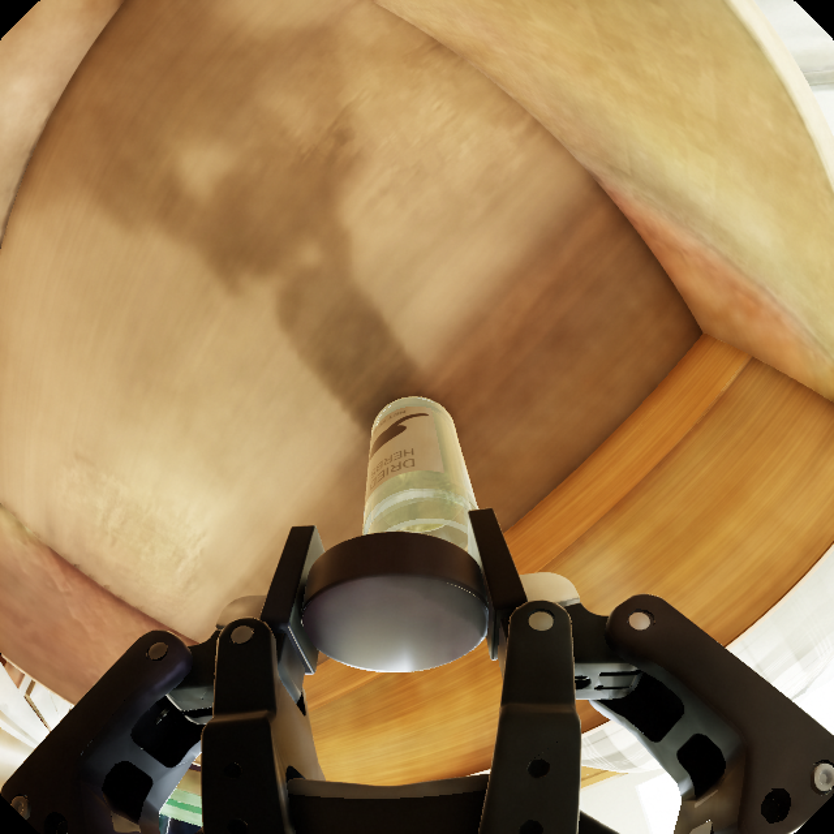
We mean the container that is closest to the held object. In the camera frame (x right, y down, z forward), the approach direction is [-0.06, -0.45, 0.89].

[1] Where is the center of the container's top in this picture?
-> [426, 562]
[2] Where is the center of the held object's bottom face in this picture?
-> [395, 593]
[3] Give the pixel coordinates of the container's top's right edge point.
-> [485, 556]
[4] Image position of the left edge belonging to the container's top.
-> [366, 565]
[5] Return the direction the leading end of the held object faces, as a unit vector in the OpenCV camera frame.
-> [-0.06, -0.45, 0.89]
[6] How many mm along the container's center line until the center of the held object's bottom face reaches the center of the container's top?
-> 25 mm
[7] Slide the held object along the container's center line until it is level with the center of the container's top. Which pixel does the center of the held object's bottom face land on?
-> [393, 527]
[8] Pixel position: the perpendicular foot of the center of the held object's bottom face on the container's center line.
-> [433, 625]
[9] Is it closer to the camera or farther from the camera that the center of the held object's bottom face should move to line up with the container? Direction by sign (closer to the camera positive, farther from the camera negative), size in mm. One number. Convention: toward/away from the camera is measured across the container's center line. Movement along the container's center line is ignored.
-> -17
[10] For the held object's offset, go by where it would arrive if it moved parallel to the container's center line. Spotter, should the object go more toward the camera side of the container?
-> No
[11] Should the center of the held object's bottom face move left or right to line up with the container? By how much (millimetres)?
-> 9 mm right
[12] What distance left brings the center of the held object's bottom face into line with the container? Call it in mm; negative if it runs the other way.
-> -9
